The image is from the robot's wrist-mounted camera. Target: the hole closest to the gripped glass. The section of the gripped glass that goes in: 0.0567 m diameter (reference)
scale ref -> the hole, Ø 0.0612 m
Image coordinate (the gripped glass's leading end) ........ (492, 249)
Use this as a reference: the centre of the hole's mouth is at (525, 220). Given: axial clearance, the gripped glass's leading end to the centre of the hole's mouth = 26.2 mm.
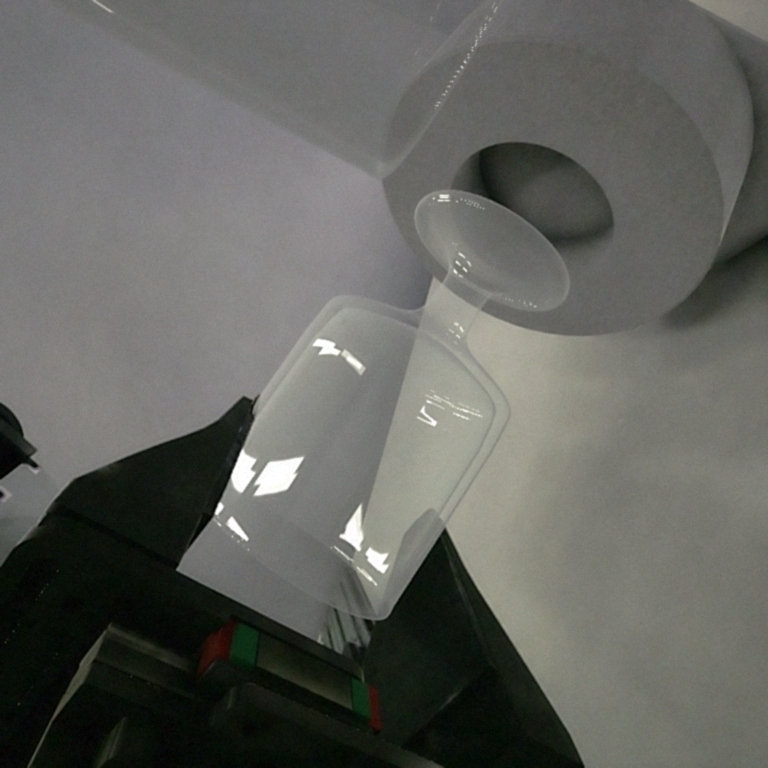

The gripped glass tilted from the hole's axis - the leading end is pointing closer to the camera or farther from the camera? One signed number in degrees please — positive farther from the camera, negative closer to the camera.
-17
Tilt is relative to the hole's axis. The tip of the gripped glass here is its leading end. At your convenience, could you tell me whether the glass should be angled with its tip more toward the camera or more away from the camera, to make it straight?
Away
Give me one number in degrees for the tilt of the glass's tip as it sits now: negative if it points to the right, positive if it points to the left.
-2°
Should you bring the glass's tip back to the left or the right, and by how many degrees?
The left, 2°
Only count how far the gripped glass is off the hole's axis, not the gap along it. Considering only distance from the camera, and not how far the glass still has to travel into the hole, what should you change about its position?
Move it farther from the camera
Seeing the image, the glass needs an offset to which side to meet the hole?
The right
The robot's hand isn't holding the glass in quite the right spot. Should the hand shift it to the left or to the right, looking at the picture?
It should shift it to the right.
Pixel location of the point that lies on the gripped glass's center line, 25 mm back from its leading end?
(451, 310)
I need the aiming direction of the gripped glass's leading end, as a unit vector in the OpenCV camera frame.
[0.55, -0.82, 0.12]
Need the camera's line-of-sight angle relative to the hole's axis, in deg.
44
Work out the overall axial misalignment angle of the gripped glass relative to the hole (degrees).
17
